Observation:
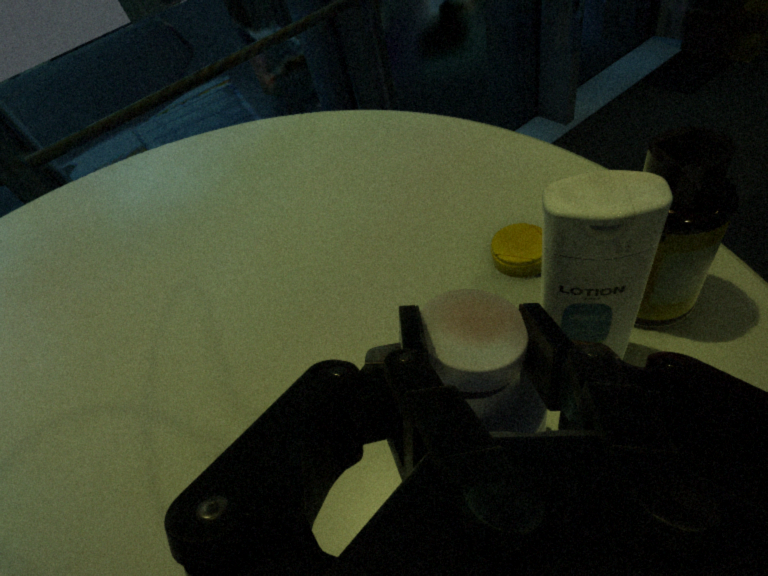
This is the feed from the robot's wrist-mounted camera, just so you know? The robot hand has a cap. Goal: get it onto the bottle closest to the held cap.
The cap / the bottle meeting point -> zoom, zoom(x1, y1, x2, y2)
zoom(390, 270, 580, 460)
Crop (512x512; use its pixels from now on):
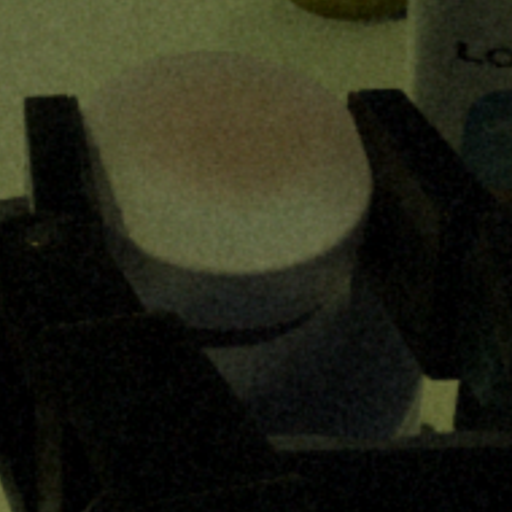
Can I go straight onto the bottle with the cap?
No. Swing the cap's tail end 11° to the left and 6° nearer to the camera, pivoting on its leading end. Then push it straight on.
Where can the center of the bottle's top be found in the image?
(220, 236)
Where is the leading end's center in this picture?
(212, 209)
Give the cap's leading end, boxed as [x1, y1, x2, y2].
[68, 107, 362, 332]
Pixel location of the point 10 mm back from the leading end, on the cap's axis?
(219, 161)
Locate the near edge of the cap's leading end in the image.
(236, 332)
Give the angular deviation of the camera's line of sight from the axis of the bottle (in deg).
32
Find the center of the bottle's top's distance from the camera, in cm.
17.8 cm
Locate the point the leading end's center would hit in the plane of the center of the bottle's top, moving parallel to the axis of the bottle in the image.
(217, 236)
